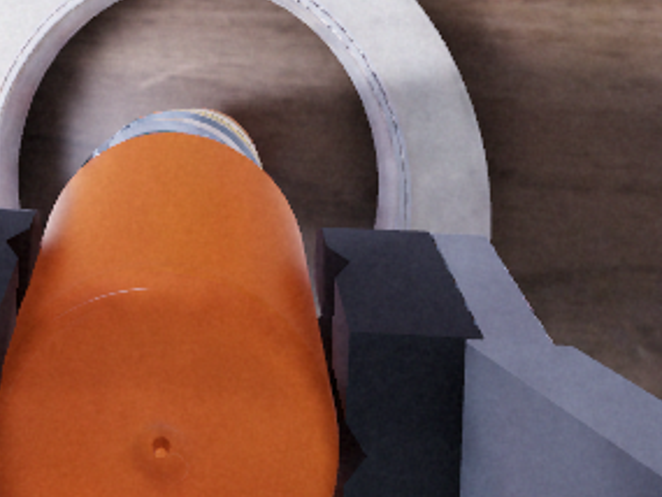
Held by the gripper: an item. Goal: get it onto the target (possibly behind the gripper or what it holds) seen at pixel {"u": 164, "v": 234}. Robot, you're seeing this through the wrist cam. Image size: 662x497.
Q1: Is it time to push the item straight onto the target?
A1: No. Tilt the item's rear end 22° toward the top of the picture, pivoting on its leading end. Move the item 1.9 mm to the left and 0.9 mm toward the top of the picture. Then guide it straight on.
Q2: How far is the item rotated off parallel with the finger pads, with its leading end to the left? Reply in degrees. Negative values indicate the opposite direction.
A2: 0
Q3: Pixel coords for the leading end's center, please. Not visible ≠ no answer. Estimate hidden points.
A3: (172, 262)
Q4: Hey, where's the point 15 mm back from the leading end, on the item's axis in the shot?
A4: (166, 366)
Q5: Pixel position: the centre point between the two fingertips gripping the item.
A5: (175, 285)
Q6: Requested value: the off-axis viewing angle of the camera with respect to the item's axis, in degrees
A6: 30
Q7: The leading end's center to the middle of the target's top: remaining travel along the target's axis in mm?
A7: Unclear from nearly end-on: roughly 7 to 20 mm. A side view would settle it.
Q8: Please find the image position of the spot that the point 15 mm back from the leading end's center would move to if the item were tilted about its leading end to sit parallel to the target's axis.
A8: (159, 292)
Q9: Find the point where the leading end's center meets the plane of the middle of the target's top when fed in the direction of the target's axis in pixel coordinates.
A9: (180, 244)
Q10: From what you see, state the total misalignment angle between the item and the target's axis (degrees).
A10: 22
